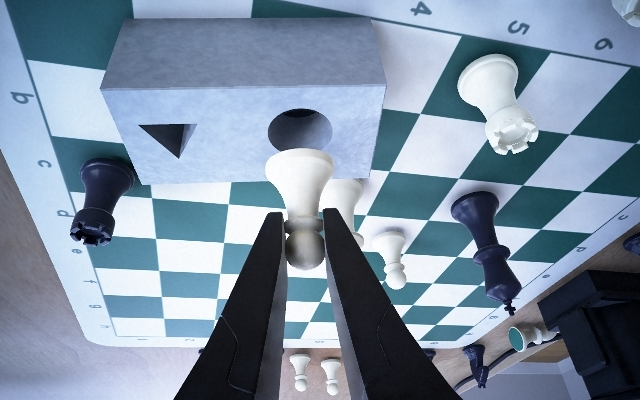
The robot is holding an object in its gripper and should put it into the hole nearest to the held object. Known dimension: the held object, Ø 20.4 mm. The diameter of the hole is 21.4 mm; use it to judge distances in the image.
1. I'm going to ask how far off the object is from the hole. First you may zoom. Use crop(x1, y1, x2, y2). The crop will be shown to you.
crop(130, 60, 450, 380)
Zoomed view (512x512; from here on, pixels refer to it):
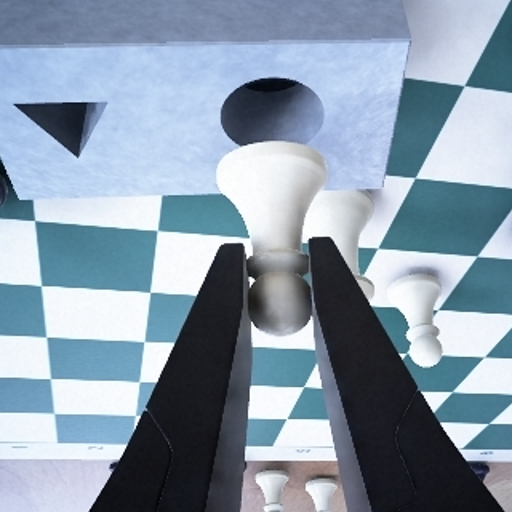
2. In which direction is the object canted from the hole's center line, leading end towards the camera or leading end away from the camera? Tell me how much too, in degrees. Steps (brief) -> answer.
If it were straight, the object would be seen about 48° from end-on
It's seen about 62° from end-on
Its back end leans 62 - 48 = 14° away from the camera, so its leading end points towards the camera
So: 14° towards
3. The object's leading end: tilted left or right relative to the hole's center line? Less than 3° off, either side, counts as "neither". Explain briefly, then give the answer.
Leading end at (271, 165)
30 mm back along its center line: (281, 321)
If it were straight, that would be at (279, 304)
The difference has a component of 0.4 px right
At about 6.05 px/mm, that's 0.4 / 6.05 = 0.1 mm
Its back end leans asin(0.1 / 30) = 0° that way
So: neither
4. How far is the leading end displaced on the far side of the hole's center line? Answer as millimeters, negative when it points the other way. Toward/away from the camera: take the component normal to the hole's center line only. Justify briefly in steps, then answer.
Leading end at (271, 165), hole at (272, 117)
Gap along the axis ≈ 17.1 mm
Pushed straight in, it lands at (268, 102)
Its miss has a component of 15.2 px towards the camera
Scale that way ≈ 3.61 px/mm
Offset = 15.2 / 3.61 = 4.2 mm
So: -4.2
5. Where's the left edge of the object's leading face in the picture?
(216, 169)
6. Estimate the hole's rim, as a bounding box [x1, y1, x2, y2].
[220, 77, 324, 153]
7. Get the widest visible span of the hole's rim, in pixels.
104
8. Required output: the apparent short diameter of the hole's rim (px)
76
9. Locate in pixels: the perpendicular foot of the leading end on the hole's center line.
(276, 180)
